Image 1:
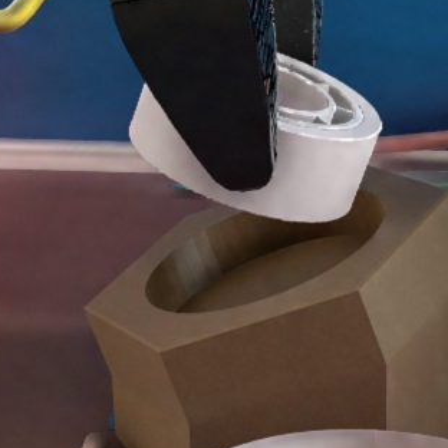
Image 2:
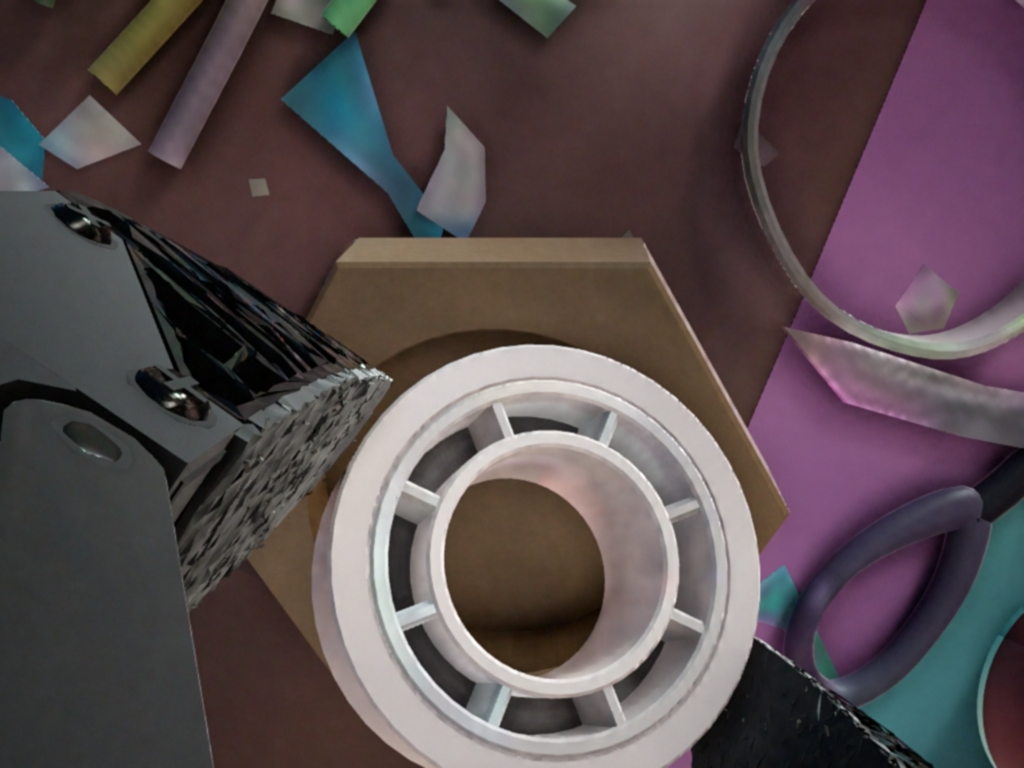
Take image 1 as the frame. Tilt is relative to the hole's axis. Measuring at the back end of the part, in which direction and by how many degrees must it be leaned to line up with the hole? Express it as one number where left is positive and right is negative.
+38°

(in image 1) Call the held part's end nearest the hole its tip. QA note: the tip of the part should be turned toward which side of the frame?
Right

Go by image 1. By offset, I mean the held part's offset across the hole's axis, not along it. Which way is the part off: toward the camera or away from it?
Toward the camera, 2.8 mm.

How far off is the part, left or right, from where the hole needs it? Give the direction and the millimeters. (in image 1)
1.7 mm right

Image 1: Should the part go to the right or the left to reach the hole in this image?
The left

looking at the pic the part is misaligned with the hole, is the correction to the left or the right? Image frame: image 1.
to the left

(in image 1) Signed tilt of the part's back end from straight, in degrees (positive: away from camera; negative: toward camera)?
-7°

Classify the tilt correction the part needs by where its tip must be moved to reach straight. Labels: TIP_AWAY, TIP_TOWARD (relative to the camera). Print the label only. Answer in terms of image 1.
TIP_TOWARD

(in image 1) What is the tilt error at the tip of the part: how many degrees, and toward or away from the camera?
7° away from the camera
